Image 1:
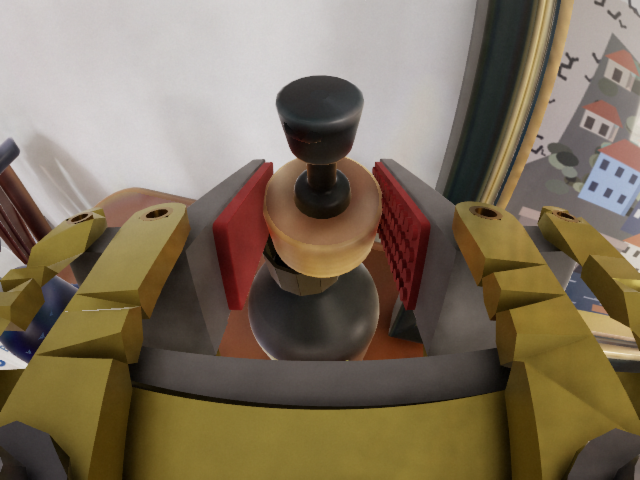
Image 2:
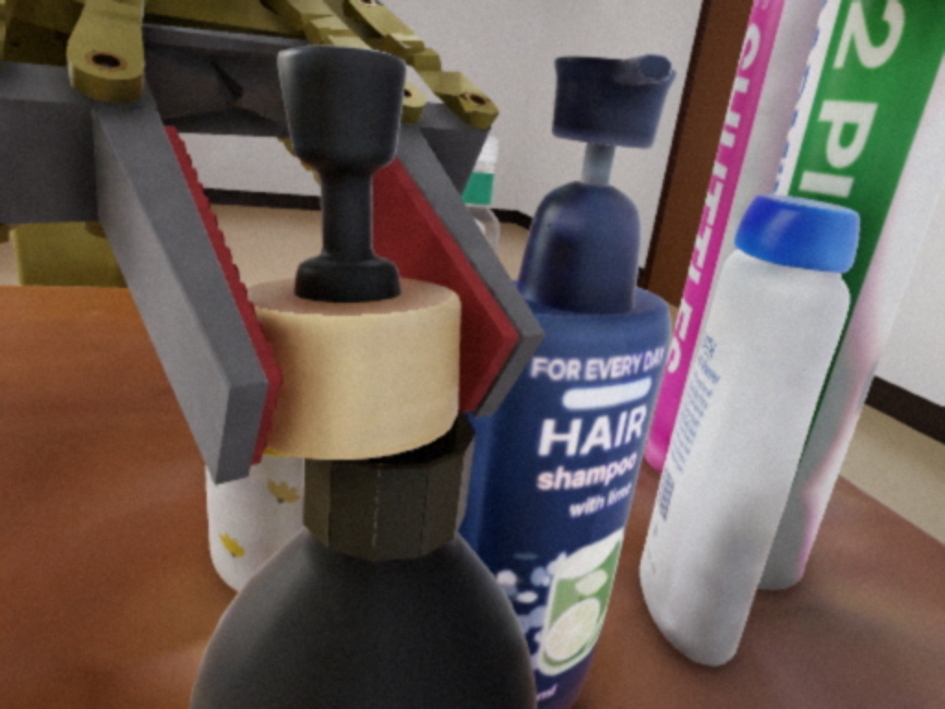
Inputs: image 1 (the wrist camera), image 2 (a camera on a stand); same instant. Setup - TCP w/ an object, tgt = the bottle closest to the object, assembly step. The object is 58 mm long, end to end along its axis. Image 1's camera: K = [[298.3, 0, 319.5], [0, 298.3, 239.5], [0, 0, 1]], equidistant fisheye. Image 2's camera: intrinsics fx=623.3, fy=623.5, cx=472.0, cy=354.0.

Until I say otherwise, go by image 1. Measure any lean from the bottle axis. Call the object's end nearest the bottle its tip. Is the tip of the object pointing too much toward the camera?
No

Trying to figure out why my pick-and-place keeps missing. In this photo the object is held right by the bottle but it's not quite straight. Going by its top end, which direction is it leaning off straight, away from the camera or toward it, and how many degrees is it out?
Toward the camera, 7°

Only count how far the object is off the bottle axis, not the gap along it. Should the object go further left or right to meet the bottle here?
left
